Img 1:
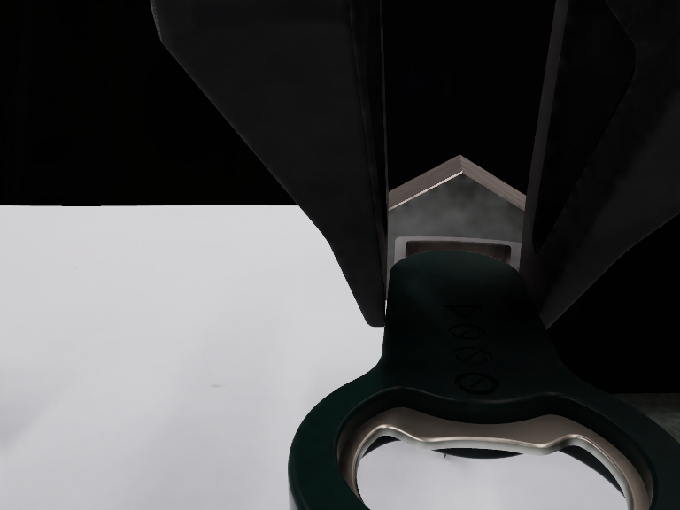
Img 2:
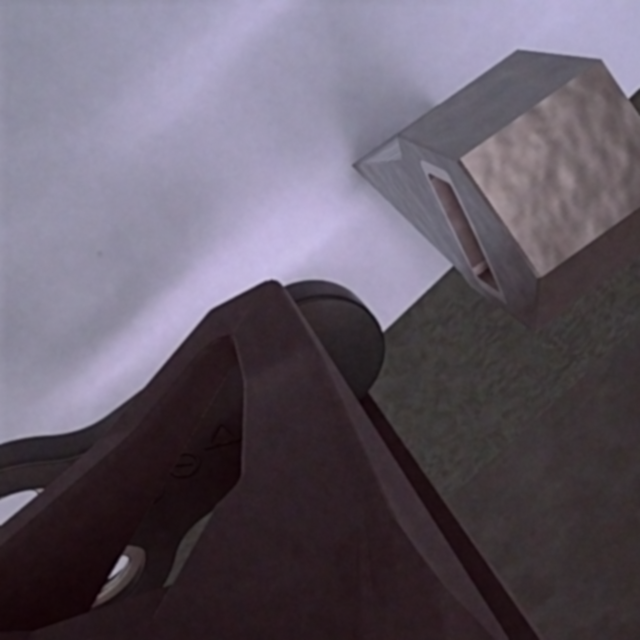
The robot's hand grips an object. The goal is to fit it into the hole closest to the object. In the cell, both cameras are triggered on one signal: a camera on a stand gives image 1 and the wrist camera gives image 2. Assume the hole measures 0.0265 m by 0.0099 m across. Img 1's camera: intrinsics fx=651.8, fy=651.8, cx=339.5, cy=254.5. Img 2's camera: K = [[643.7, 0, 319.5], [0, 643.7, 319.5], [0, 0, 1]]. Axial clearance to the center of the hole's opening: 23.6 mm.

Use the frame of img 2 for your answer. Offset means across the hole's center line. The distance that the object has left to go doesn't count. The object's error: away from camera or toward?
Toward the camera.

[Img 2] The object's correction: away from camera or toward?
Away from the camera.

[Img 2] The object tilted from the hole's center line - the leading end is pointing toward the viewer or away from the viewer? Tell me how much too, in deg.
Toward, 3°

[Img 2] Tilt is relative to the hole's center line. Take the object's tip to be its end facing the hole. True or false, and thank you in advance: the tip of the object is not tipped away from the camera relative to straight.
True

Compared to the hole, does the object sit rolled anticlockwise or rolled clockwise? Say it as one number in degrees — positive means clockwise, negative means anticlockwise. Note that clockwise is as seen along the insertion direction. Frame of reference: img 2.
-1

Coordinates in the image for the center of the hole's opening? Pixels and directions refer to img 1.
(457, 259)

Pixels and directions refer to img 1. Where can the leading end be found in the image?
(450, 268)

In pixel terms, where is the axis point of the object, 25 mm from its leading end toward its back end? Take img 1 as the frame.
(457, 314)

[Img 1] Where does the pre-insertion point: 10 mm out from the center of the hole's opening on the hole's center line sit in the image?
(457, 271)

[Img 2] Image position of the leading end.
(369, 309)

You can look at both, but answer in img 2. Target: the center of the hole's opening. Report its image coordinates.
(464, 234)

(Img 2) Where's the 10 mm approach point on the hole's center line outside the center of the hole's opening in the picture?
(422, 264)

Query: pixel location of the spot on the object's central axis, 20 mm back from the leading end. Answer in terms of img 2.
(279, 375)

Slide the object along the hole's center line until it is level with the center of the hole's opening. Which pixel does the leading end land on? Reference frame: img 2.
(475, 234)

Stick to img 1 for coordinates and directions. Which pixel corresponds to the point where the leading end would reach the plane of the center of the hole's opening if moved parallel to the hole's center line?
(449, 239)

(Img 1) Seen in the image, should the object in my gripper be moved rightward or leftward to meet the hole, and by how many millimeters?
Rightward, 2 mm

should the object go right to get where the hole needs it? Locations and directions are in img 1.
yes
